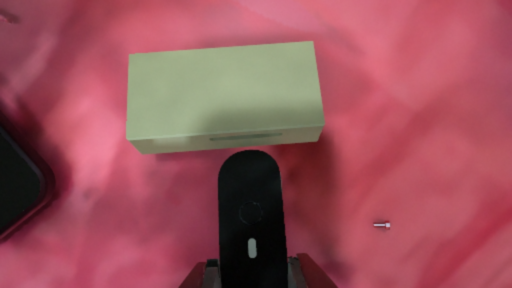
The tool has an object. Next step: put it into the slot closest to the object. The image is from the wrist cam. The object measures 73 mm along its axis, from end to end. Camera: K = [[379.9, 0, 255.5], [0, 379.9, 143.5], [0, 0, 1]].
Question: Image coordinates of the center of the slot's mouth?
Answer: (246, 136)
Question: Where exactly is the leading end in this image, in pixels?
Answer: (247, 150)
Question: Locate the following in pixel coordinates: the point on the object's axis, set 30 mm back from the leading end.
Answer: (253, 261)
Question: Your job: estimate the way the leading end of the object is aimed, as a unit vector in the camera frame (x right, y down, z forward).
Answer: [-0.06, -0.93, 0.35]
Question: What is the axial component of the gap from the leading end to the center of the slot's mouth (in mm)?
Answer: 1 mm
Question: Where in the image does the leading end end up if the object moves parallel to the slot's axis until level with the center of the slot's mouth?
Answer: (247, 146)
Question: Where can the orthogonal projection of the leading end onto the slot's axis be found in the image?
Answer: (246, 140)
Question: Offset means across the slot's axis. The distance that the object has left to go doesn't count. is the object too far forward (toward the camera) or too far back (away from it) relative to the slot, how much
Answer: too far back, 8 mm
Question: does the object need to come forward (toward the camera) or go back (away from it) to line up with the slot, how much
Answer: forward, 8 mm
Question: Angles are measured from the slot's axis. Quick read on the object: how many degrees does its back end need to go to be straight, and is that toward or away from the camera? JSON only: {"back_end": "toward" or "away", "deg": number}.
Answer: {"back_end": "away", "deg": 2}
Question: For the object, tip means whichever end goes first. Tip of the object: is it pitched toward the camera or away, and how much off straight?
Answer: Away, 2°
